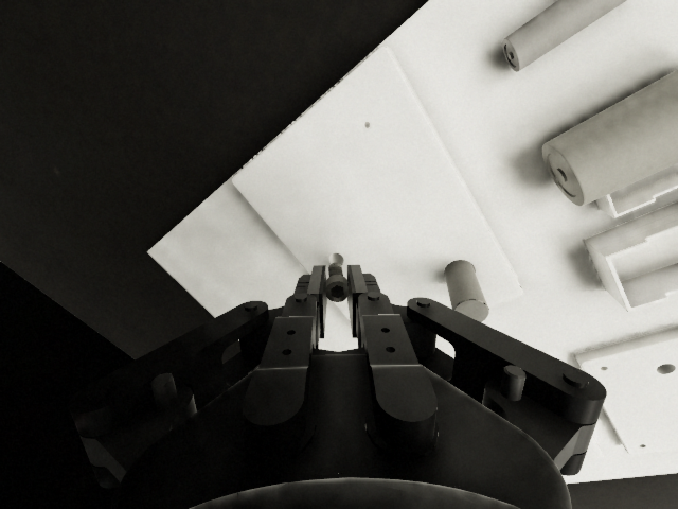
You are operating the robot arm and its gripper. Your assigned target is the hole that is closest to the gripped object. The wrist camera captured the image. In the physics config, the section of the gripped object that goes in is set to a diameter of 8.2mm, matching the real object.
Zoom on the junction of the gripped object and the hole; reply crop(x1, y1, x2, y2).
crop(270, 220, 380, 330)
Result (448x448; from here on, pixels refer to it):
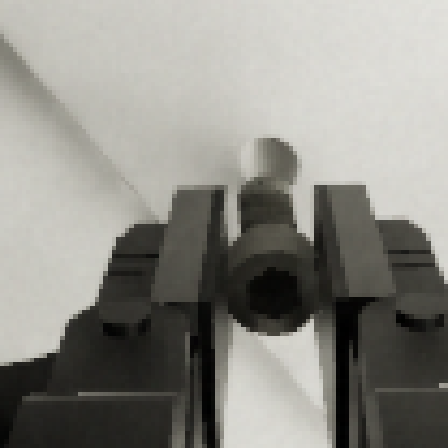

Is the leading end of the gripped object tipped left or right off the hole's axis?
Left

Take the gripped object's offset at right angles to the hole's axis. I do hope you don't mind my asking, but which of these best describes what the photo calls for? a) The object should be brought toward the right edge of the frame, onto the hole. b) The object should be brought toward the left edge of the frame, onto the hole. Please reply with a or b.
b

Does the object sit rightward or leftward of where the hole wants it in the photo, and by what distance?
Rightward, 1.4 mm

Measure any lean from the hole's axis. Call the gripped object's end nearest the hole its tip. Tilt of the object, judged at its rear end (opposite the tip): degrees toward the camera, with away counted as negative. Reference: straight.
11°

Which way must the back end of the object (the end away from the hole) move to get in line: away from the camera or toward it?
Away from the camera

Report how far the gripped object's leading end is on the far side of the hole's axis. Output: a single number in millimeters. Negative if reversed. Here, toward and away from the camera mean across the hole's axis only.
2.4

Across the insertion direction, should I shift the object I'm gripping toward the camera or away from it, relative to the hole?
I should shift it toward the camera.

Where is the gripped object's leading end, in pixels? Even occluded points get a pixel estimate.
(265, 199)

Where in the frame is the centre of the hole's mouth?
(269, 163)

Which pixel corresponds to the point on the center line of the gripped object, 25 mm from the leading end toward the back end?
(272, 282)

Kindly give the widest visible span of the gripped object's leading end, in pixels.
55 px

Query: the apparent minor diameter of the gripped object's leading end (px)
49 px

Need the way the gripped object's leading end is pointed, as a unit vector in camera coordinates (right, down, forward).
[-0.05, -0.39, 0.92]

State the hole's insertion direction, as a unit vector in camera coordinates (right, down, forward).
[0.19, -0.49, 0.85]

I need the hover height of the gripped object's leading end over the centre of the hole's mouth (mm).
5.9 mm

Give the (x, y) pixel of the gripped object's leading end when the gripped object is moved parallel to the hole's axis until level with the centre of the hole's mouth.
(273, 179)

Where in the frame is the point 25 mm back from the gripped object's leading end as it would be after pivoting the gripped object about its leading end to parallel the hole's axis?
(227, 299)
